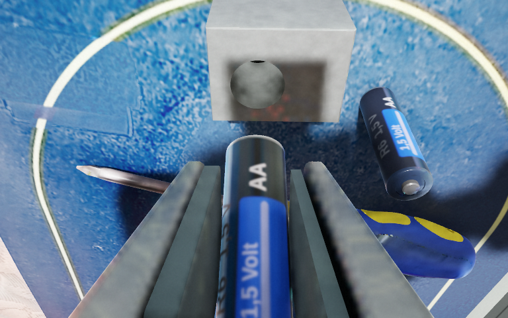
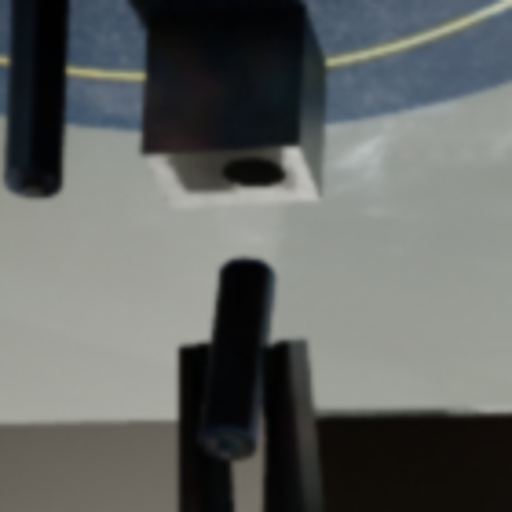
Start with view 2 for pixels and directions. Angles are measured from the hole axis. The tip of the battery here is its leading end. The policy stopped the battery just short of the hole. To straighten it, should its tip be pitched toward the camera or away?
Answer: Its tip should be pitched toward the camera.
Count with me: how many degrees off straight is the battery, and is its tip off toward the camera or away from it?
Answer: 13 degrees, away from the camera.
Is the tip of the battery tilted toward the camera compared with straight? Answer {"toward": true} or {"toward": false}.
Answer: {"toward": false}
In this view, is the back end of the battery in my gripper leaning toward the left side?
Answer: Yes
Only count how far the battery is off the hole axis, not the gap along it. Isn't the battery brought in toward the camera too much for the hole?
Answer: Yes
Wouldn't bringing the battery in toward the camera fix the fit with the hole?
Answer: No
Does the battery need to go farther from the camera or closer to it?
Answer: Farther from the camera, by 2.5 mm.
